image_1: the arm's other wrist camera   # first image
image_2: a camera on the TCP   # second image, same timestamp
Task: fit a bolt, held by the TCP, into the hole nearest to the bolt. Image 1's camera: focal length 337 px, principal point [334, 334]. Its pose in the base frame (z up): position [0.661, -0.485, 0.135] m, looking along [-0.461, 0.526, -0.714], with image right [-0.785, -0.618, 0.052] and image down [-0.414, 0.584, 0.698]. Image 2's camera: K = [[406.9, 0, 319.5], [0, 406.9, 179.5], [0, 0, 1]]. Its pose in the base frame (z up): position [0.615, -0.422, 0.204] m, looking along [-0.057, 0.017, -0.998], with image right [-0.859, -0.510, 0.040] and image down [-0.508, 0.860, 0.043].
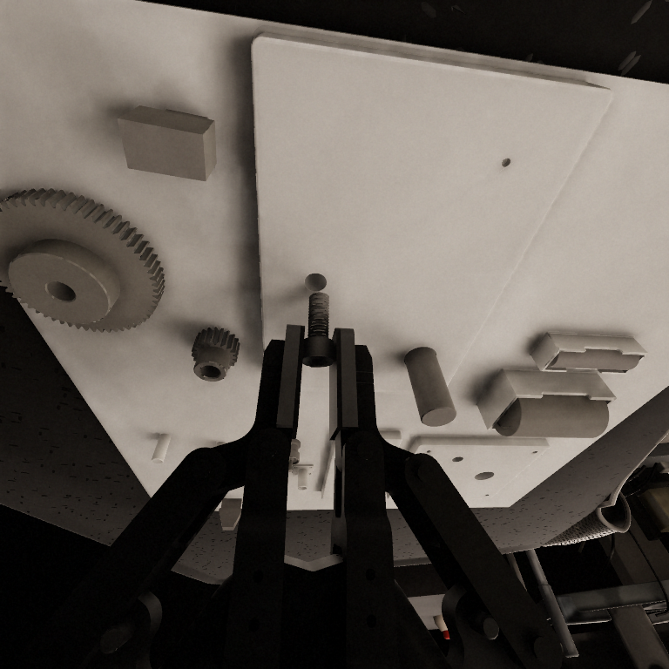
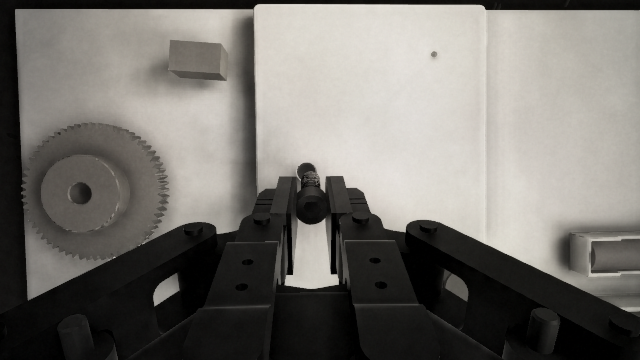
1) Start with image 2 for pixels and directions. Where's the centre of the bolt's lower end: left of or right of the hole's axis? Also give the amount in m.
0.002 m right
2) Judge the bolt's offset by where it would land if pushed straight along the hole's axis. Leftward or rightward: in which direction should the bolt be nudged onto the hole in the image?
Leftward
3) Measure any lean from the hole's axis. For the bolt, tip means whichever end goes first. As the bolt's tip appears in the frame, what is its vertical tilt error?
Tip tilted up
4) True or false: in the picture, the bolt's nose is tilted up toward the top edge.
True
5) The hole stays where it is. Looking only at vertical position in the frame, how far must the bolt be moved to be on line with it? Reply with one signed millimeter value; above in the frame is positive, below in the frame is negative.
+3 mm
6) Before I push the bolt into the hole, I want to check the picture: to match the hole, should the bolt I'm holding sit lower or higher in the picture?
higher
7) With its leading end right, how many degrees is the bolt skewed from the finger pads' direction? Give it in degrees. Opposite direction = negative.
-1
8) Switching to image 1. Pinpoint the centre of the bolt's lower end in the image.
[319, 297]
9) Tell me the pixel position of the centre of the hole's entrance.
[315, 282]
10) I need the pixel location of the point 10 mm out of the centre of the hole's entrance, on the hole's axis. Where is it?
[315, 297]
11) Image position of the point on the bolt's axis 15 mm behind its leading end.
[318, 330]
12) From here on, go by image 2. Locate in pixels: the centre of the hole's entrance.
[306, 172]
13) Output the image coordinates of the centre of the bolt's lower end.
[310, 179]
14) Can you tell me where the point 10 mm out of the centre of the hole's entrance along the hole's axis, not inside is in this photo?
[306, 173]
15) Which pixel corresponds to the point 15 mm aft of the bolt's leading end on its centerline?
[311, 194]
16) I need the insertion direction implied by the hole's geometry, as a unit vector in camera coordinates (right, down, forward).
[-0.04, -0.04, 1.00]
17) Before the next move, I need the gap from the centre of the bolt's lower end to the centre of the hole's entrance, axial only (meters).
0.006
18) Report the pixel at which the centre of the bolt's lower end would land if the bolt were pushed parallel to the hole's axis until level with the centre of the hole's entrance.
[310, 179]
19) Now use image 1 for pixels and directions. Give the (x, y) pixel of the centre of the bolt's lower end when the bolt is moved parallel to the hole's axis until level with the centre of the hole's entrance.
[318, 288]
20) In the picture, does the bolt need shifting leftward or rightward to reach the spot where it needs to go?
It needs shifting leftward.
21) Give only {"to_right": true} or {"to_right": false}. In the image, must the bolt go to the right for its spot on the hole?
{"to_right": false}
